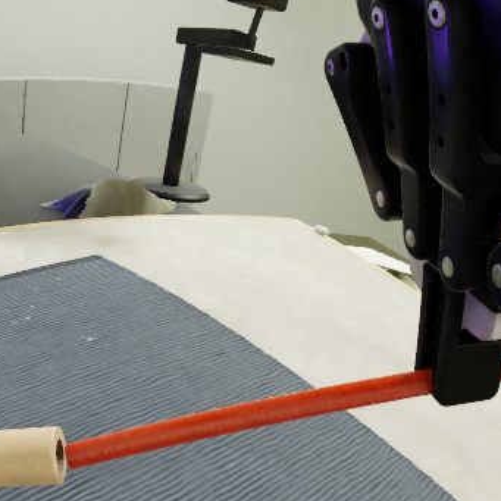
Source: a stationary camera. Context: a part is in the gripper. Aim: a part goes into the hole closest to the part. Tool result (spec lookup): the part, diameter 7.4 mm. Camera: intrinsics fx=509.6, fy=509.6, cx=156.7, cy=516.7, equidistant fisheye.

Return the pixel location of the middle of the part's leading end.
(69, 457)
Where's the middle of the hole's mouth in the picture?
(60, 455)
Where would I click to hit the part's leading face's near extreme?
(65, 457)
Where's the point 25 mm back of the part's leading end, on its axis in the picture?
(155, 436)
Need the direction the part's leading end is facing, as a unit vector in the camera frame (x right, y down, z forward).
[-0.97, 0.21, 0.13]
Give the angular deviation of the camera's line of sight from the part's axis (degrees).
74
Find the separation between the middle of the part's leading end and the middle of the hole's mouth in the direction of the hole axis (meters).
0.003
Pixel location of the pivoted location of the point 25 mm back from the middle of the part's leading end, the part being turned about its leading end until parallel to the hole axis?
(157, 453)
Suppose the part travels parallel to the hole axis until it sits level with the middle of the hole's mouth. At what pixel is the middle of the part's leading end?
(60, 457)
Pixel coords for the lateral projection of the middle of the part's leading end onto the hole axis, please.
(68, 454)
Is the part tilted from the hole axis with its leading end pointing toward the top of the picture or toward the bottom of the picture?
Down
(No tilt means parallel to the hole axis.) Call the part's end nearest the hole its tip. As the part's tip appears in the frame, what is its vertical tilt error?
Tip tilted down
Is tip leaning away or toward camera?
away
